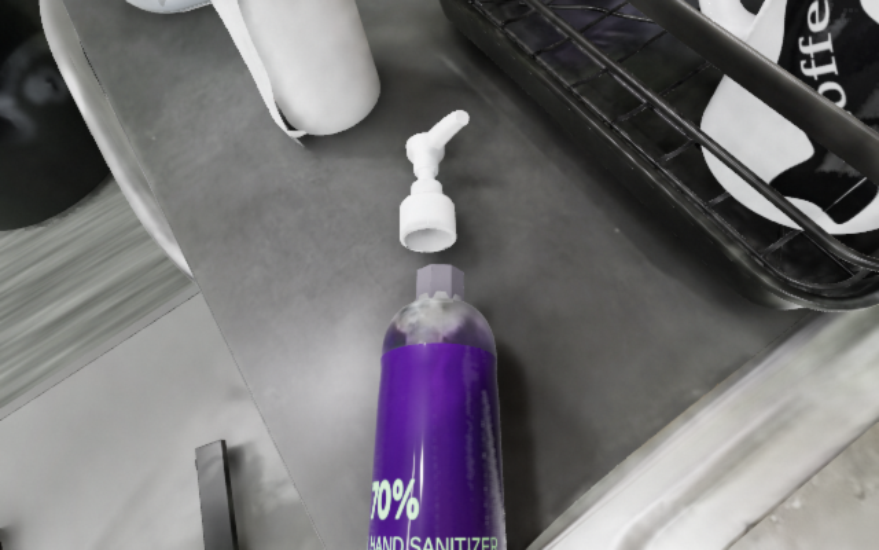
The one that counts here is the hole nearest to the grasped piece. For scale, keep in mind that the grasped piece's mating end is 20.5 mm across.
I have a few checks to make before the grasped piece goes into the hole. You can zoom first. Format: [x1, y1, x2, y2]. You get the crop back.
[310, 210, 590, 490]
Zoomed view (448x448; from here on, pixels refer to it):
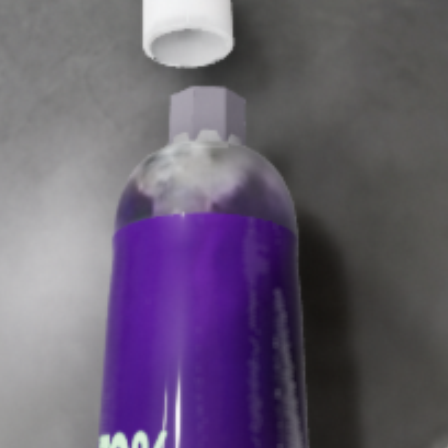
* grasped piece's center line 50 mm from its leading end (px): (205, 282)
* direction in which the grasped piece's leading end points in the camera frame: [0.01, -0.89, 0.46]
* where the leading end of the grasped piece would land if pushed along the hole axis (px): (204, 36)

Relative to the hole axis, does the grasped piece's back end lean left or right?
left

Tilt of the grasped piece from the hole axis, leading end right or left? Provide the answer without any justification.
right

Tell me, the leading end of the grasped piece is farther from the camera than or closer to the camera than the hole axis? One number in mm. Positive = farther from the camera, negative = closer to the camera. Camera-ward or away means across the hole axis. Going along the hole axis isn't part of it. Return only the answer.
-6.8

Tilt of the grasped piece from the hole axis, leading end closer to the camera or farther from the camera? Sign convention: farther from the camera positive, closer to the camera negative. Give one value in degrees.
4.5
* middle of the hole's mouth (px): (188, 47)
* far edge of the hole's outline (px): (189, 65)
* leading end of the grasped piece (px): (206, 104)
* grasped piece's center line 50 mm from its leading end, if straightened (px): (214, 285)
